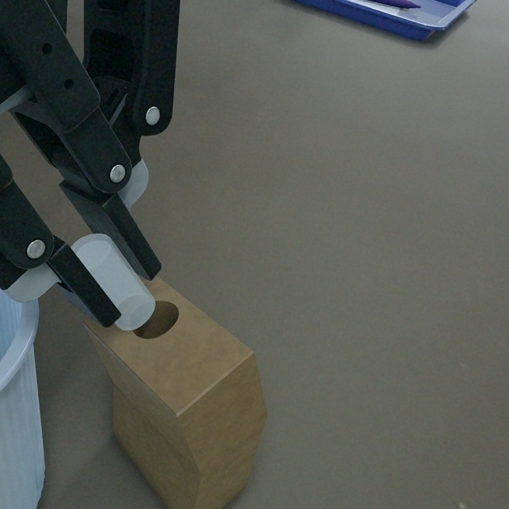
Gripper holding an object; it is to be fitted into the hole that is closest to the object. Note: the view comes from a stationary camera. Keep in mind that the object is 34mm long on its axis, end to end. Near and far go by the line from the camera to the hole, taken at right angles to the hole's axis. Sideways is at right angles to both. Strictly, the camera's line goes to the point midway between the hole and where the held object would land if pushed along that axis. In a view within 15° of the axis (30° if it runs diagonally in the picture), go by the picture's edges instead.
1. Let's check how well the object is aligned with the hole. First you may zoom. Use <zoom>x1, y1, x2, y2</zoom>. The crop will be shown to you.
<zoom>10, 190, 220, 400</zoom>
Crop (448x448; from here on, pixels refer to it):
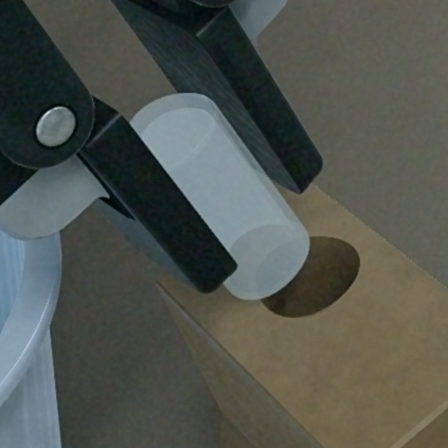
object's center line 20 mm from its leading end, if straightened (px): (228, 170)
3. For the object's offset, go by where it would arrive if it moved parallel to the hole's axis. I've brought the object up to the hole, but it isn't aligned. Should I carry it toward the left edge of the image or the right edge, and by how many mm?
The right edge, 5.4 mm
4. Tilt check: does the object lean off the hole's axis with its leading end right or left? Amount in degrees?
right, 9°
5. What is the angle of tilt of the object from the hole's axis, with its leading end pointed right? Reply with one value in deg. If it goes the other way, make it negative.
9
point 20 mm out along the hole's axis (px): (274, 189)
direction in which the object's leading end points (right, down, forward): [0.24, 0.61, 0.76]
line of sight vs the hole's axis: 44°
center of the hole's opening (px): (306, 274)
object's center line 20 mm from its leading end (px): (211, 187)
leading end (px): (264, 257)
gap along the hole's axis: 3.6 mm
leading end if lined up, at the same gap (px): (301, 259)
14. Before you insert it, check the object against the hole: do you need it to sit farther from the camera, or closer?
Closer
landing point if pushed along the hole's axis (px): (269, 271)
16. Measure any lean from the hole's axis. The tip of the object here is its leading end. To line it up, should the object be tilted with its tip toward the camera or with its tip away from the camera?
Tilt it 5° with its tip toward the camera.
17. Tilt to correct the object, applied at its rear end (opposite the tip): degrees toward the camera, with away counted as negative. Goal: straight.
-5°
